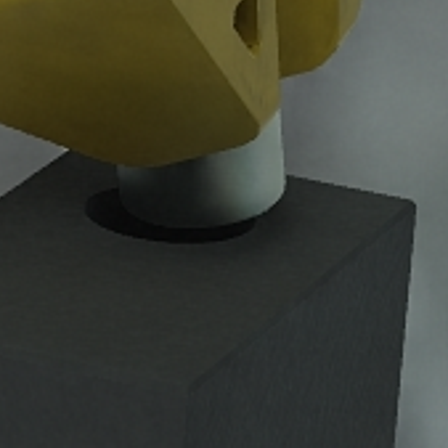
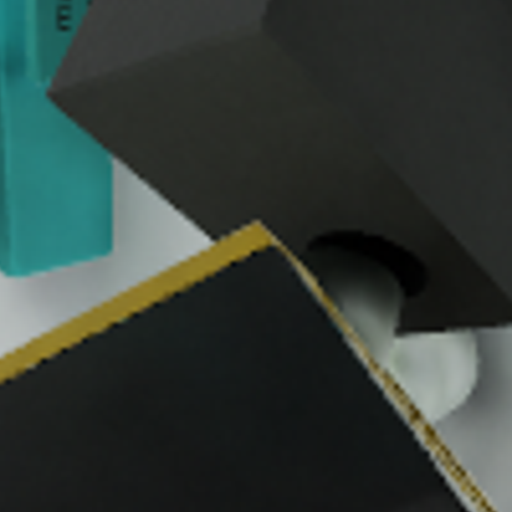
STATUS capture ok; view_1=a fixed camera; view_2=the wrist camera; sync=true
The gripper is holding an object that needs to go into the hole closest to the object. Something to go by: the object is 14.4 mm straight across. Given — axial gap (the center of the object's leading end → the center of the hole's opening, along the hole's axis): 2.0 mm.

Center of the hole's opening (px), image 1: (169, 213)
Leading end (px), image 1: (203, 197)
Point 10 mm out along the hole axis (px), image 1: (178, 104)
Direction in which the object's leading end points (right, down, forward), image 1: [0.09, 0.94, 0.34]
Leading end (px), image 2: (344, 285)
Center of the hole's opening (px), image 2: (366, 266)
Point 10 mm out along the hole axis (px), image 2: (346, 340)
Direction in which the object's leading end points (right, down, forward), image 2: [0.27, -0.76, 0.59]
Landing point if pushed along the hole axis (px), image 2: (349, 271)
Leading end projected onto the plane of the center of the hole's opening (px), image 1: (201, 218)
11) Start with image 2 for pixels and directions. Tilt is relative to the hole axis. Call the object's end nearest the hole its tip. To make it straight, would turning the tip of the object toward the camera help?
Yes
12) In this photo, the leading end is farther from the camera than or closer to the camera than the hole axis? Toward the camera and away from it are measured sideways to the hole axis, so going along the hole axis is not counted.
Farther
